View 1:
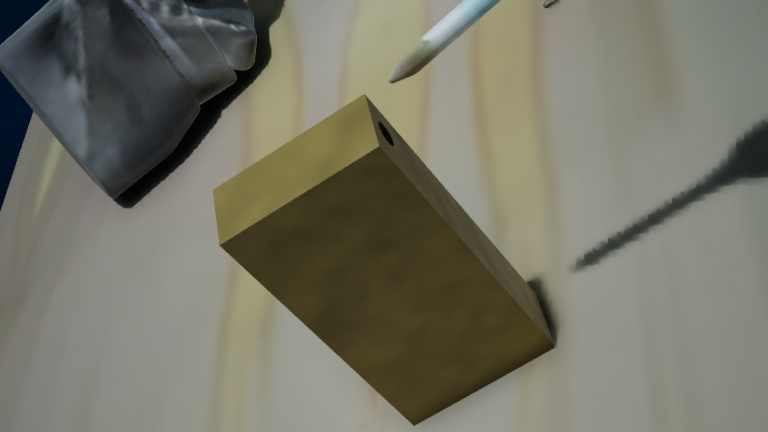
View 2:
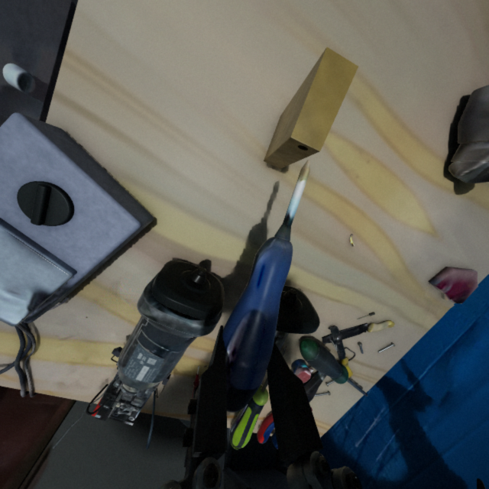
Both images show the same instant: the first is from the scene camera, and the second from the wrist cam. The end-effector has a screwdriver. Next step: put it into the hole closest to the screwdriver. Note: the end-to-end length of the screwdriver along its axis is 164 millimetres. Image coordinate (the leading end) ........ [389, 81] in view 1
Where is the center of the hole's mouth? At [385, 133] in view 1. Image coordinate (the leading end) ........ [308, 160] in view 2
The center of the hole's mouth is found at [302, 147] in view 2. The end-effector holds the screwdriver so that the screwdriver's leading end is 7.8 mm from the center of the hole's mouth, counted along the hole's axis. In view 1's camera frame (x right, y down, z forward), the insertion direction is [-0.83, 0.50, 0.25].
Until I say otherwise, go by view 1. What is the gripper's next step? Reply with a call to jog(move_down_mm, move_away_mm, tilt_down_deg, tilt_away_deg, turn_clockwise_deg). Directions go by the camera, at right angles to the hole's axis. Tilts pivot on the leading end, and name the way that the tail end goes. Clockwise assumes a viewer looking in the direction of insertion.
jog(9.8, 2.4, 10, 3, 0)
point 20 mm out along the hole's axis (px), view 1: [457, 89]
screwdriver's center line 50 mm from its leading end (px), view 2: [283, 239]
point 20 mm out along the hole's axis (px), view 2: [289, 179]
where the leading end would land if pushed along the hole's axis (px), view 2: [314, 146]
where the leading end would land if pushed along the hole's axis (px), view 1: [361, 99]
